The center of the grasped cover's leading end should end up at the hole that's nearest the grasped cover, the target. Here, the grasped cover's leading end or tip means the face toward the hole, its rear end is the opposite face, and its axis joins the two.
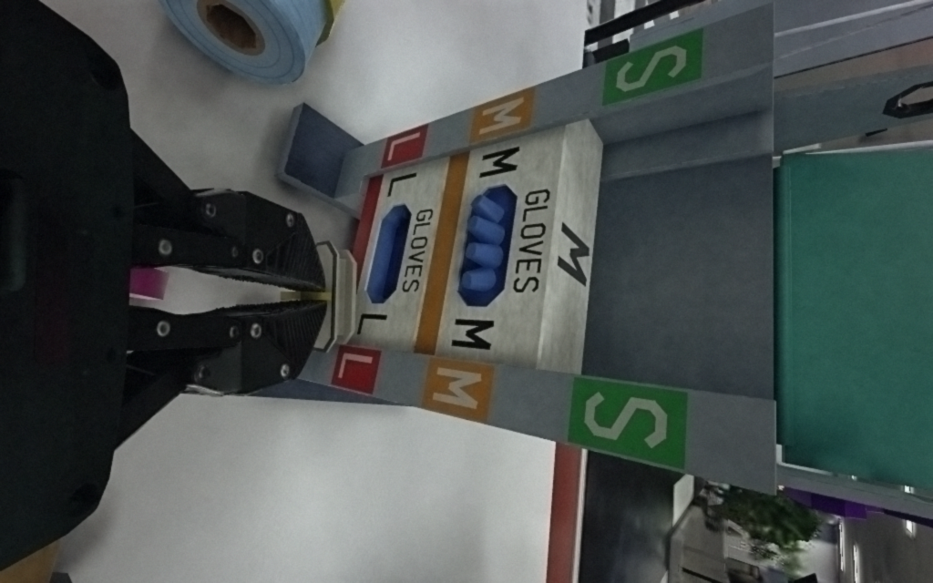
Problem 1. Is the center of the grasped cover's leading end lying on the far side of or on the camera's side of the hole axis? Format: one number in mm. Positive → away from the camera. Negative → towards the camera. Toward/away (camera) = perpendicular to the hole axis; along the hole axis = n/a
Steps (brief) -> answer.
Leading end at (342, 297), hole at (387, 252)
Gap along the axis ≈ 11.1 mm
Pushed straight in, it lands at (358, 302)
Its miss has a component of 9.0 px away from the camera
Scale that way ≈ 1.11 px/mm
Offset = 9.0 / 1.11 = 8.1 mm
Final answer: +8.1
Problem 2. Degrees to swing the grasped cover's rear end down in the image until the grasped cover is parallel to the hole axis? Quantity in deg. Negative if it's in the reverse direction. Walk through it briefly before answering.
Leading end at (342, 297)
20 mm back along its center line: (307, 295)
If it were straight, that would be at (309, 286)
The difference has a component of 9.1 px down in the image
At about 2.01 px/mm, that's 9.1 / 2.01 = 4.5 mm
Its rear end leans asin(4.5 / 20) = 13° that way, so its leading end points up in the image
Final answer: -13
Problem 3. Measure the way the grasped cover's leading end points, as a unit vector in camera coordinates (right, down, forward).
[0.63, 0.04, 0.77]
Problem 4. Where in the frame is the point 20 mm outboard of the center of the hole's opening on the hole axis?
(359, 239)
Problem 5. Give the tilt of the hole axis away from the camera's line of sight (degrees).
52
